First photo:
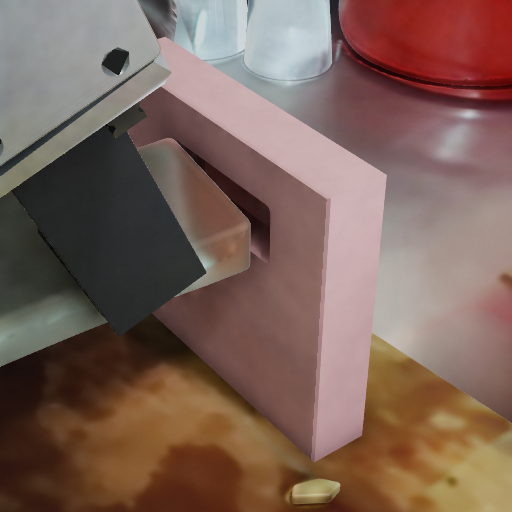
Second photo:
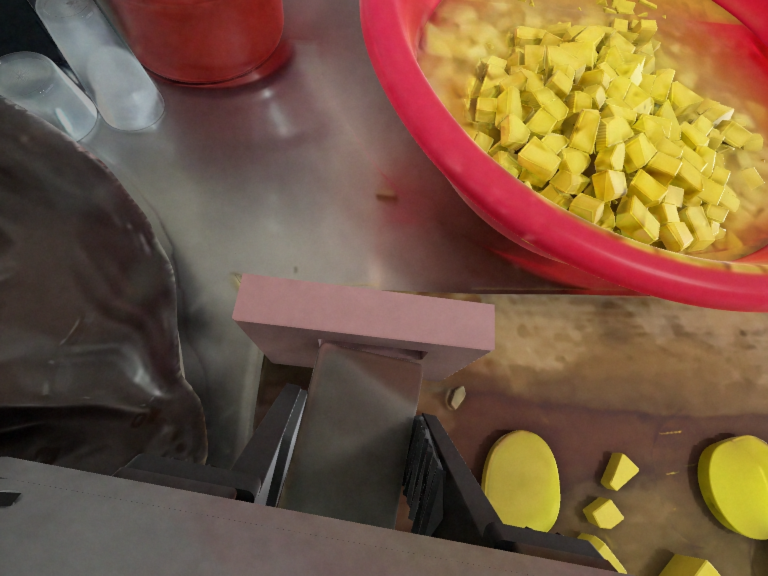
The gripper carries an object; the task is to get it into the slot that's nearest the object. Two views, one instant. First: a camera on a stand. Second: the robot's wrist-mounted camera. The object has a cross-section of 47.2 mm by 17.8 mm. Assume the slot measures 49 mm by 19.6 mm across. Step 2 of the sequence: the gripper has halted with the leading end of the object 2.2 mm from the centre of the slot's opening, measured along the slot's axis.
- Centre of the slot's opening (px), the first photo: (219, 199)
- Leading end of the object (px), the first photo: (212, 200)
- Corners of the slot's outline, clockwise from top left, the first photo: (172, 136), (270, 208), (269, 265), (173, 191)
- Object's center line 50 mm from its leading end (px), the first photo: (55, 258)
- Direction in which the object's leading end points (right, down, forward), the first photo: [0.85, -0.34, 0.39]
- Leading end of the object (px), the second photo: (371, 354)
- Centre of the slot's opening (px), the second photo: (372, 350)
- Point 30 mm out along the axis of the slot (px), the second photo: (365, 418)
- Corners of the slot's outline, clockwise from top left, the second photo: (317, 338), (429, 351), (421, 360), (320, 348)
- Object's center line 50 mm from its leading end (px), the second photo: (346, 472)
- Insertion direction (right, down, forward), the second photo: [0.09, -0.93, 0.36]
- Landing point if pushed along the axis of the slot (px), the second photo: (372, 349)
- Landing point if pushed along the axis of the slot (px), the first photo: (218, 197)
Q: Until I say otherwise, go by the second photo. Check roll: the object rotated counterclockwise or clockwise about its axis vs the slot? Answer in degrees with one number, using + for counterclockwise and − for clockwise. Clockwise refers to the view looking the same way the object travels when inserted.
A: -7
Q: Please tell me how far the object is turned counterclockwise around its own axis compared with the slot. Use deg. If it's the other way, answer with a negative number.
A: -7
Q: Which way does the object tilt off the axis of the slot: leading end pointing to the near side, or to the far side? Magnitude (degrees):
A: Near side, 3 deg
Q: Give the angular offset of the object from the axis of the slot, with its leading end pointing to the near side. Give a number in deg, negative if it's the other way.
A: 3
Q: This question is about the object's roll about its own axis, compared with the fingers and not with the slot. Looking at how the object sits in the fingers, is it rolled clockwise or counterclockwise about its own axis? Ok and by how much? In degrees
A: Clockwise, 3 deg
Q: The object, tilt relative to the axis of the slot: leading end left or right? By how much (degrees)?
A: Right, 6 deg
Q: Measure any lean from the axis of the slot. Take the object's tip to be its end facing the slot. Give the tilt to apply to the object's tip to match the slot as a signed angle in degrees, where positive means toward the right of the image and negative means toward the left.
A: -6°
